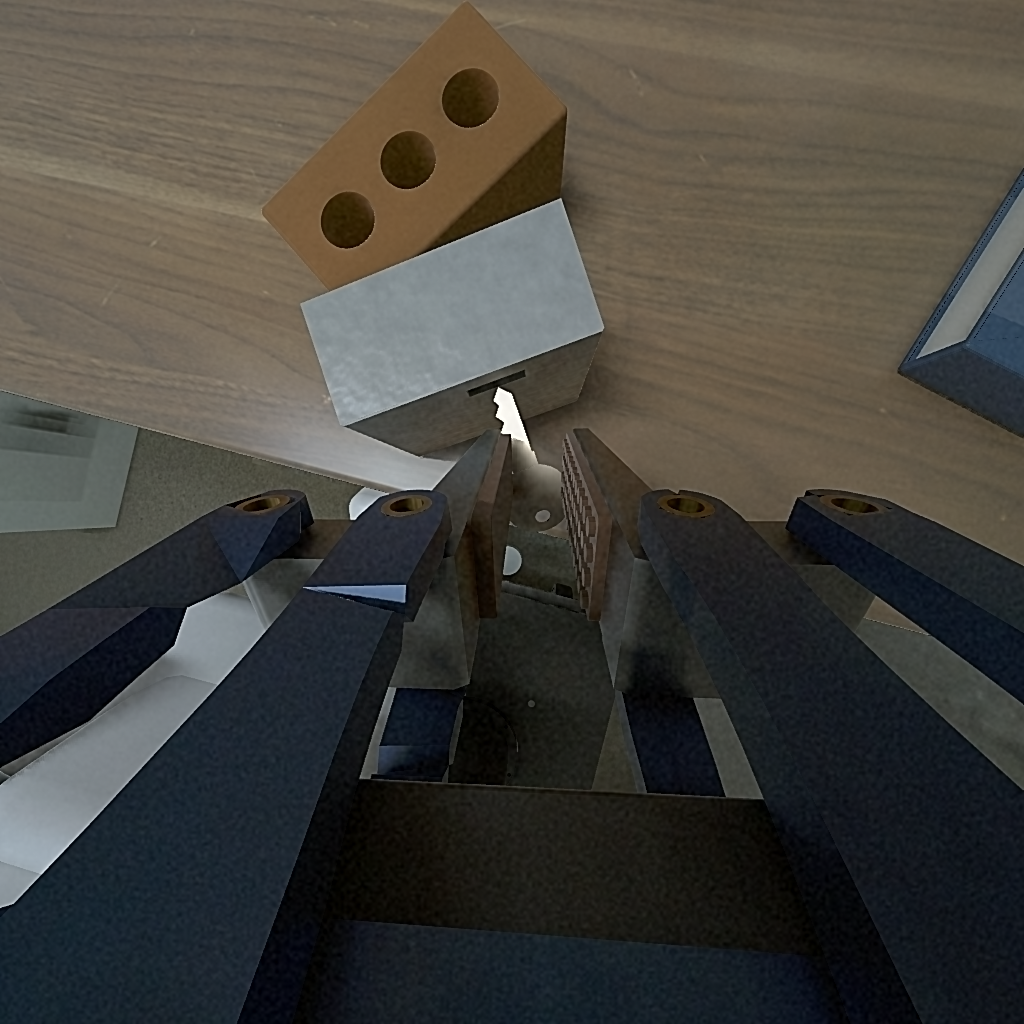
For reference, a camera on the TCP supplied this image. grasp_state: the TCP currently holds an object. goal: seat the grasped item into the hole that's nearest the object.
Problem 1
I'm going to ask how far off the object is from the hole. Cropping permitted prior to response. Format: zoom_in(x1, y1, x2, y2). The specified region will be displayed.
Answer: zoom_in(330, 300, 600, 570)
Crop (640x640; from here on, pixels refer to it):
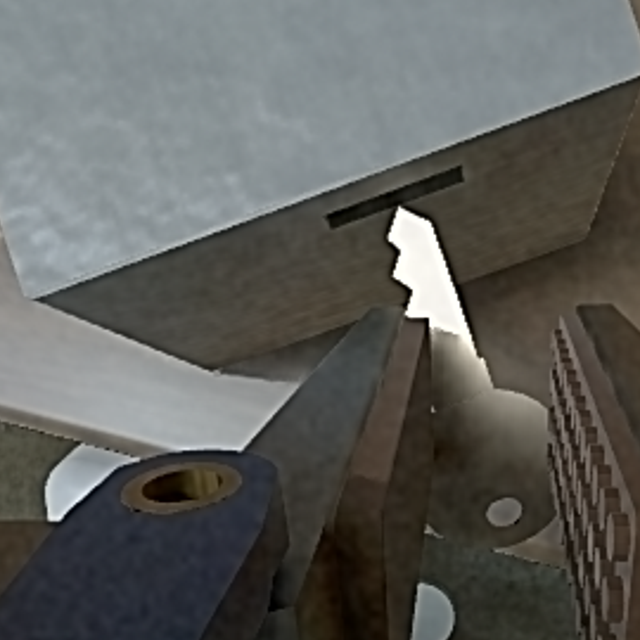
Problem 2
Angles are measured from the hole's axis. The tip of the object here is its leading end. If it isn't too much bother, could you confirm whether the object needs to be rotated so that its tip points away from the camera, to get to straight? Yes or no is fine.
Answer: Yes
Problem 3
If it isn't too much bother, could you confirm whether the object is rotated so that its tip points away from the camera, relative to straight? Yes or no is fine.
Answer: No
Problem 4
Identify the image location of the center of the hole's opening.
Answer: [394, 198]
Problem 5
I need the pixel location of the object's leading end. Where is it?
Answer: [401, 209]
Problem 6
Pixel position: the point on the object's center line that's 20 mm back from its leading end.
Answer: [452, 360]
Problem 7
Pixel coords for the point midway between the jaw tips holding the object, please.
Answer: [489, 399]
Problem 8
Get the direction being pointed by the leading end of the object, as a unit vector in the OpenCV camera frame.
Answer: [-0.32, -0.94, -0.13]
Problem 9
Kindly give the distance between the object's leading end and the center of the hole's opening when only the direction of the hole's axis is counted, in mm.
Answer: 2
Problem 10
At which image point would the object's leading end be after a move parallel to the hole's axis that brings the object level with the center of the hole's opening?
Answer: [397, 197]
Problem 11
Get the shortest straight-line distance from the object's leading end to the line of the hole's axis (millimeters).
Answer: 0
